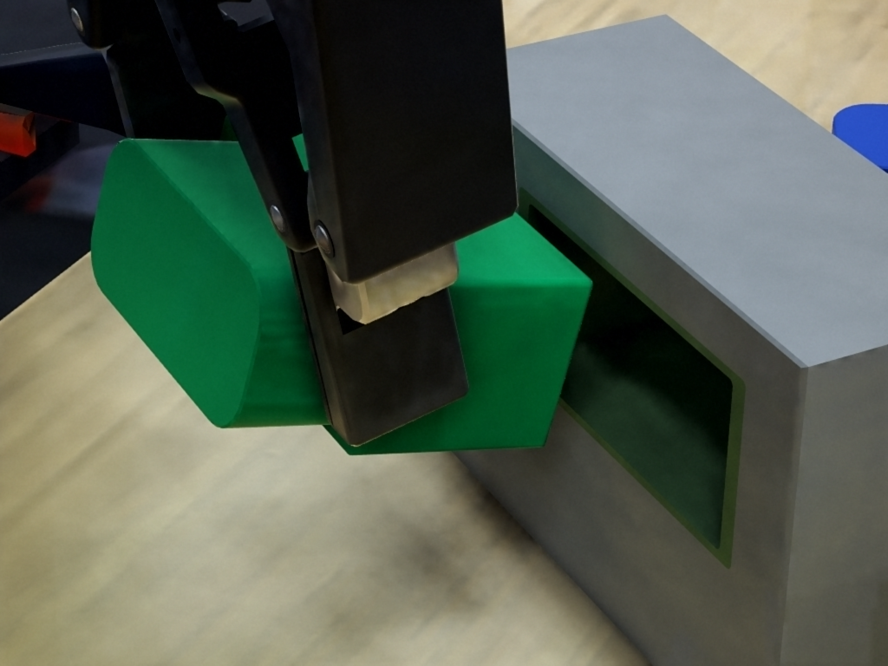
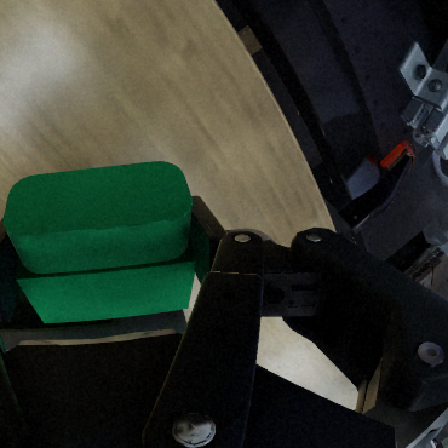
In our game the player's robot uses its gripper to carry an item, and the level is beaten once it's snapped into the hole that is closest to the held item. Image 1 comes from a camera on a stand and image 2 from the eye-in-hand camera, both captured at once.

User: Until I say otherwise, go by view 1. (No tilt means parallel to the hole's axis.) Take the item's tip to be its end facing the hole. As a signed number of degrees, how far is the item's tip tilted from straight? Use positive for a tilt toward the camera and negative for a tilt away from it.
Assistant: -9°

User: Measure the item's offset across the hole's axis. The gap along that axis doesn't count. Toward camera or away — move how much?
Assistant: 26.2 mm toward the camera.

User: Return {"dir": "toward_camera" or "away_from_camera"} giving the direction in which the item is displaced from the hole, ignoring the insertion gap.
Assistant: {"dir": "away_from_camera"}

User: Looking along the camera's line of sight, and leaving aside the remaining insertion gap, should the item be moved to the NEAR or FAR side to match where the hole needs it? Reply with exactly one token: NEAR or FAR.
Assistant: NEAR

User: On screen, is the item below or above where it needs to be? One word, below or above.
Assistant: above

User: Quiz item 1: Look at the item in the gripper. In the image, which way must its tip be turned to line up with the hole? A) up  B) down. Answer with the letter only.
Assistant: A

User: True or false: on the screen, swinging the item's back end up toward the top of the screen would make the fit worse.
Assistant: True
